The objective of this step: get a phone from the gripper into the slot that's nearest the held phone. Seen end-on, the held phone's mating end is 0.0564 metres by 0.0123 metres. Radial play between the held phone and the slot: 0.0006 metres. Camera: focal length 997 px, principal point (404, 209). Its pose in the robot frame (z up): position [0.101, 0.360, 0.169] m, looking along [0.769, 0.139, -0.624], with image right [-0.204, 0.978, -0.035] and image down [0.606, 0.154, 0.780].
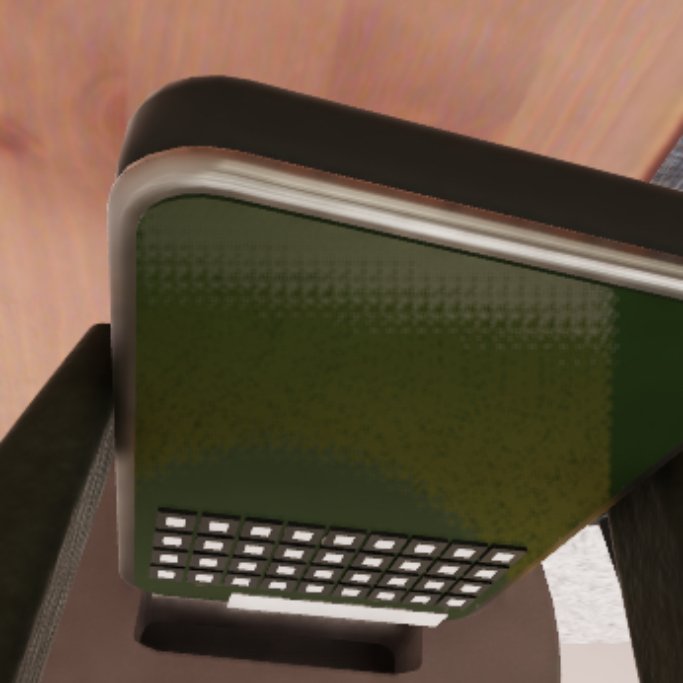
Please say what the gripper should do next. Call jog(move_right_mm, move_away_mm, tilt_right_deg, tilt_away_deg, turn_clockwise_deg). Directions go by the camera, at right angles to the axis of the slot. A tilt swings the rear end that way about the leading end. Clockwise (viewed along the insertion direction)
jog(-0.4, 6.5, -1, 1, 1)
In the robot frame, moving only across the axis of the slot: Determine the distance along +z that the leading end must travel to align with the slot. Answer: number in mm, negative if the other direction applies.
-6.4
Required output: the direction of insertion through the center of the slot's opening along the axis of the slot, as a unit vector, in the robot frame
[1.00, 0.00, 0.00]
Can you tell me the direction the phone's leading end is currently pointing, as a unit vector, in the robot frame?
[1.00, -0.01, -0.02]
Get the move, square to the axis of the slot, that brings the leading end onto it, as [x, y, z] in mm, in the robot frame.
[0.0, 1.4, -6.4]
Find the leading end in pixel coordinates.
(304, 578)
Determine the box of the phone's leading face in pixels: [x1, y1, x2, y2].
[151, 534, 449, 626]
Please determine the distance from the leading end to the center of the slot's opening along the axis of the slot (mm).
50.3
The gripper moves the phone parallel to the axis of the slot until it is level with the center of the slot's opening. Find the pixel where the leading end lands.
(272, 660)
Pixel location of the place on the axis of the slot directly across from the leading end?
(316, 539)
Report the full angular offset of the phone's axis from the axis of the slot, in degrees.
1
